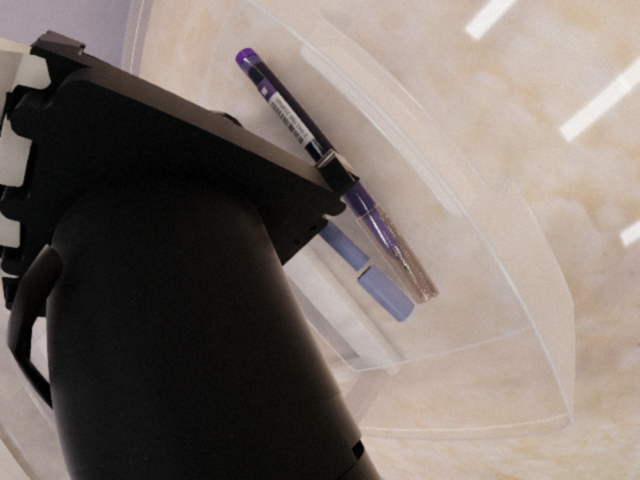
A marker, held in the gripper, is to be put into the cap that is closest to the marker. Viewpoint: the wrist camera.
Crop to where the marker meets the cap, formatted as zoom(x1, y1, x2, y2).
zoom(300, 210, 400, 310)
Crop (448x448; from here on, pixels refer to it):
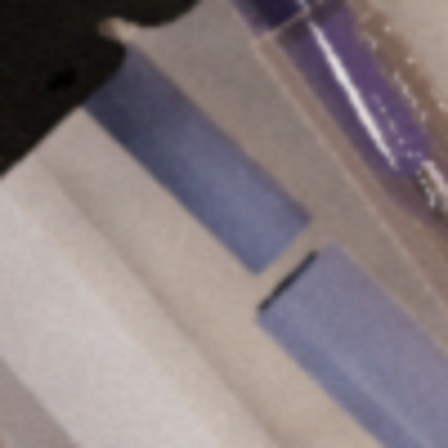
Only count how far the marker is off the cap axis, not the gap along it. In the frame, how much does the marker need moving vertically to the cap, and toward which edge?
2.4 mm, toward the bottom edge
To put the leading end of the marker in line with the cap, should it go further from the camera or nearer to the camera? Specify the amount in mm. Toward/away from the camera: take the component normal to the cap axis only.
Unclear from this view: somewhere between 16.0 mm nearer and 11.0 mm further. I'd look again from closer, or from another side.
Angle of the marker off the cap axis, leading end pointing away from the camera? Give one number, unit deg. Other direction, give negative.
0
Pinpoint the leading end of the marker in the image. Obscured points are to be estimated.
(284, 246)
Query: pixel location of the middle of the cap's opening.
(287, 281)
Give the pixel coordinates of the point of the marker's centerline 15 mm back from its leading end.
(184, 149)
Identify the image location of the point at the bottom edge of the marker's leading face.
(255, 277)
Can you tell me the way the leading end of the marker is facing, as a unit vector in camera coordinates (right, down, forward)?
[0.71, 0.69, -0.10]
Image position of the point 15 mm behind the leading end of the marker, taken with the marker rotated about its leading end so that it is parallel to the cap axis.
(184, 148)
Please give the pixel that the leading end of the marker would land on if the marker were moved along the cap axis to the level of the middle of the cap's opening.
(304, 265)
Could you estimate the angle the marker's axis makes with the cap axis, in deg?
1
